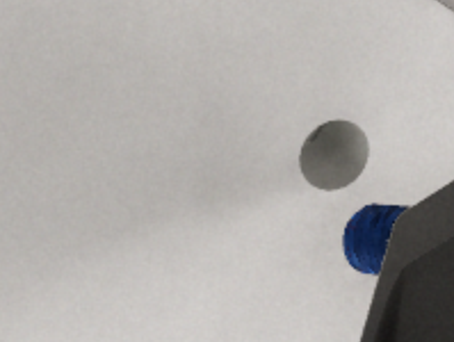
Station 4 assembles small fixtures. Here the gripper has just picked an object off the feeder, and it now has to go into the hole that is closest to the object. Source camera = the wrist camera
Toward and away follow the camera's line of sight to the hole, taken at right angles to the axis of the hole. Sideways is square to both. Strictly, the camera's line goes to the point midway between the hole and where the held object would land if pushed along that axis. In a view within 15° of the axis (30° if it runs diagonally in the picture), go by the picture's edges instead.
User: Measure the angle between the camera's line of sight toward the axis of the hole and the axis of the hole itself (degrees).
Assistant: 31 degrees
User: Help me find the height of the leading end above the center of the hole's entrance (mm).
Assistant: 15.2 mm
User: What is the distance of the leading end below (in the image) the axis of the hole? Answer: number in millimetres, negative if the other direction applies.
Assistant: 4.4
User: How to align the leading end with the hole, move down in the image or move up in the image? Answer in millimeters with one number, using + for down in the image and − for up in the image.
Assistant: -4.4
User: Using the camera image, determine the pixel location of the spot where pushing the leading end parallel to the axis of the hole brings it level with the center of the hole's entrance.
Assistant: (320, 191)
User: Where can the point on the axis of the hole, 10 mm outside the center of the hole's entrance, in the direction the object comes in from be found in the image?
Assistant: (368, 184)
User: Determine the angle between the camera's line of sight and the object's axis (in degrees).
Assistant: 35 degrees
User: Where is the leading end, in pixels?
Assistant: (370, 238)
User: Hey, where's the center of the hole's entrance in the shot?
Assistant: (335, 155)
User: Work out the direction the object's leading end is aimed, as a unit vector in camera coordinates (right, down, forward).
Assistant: [-0.62, -0.04, 0.78]
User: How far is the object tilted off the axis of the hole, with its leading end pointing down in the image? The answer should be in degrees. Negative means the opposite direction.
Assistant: 21
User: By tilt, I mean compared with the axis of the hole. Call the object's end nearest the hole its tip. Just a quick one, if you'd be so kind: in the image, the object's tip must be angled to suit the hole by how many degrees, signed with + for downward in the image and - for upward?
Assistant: -21°
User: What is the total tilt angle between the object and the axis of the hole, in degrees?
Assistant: 21 degrees
